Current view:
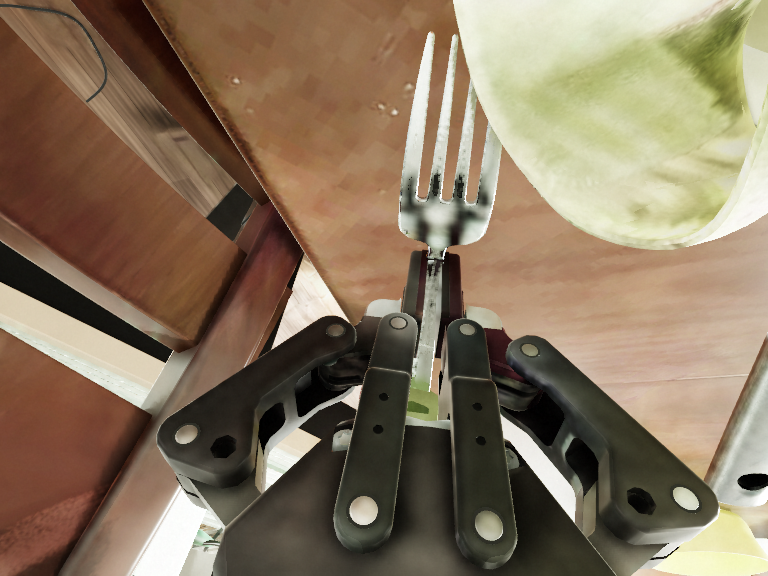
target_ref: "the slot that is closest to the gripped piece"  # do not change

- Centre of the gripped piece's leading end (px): (413, 388)
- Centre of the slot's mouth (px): (411, 406)
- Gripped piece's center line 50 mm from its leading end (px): (420, 344)
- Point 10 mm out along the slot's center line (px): (412, 398)
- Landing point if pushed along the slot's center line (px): (411, 406)
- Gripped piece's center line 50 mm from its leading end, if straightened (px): (420, 337)
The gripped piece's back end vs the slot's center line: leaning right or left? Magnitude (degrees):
Right, 1°
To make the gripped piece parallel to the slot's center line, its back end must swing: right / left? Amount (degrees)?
Left, 1°
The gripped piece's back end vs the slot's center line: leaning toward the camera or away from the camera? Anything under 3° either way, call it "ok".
Toward
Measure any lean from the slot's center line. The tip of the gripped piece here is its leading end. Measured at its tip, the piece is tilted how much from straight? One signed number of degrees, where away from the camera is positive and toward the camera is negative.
+4°
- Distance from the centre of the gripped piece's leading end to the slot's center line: 0.1 mm
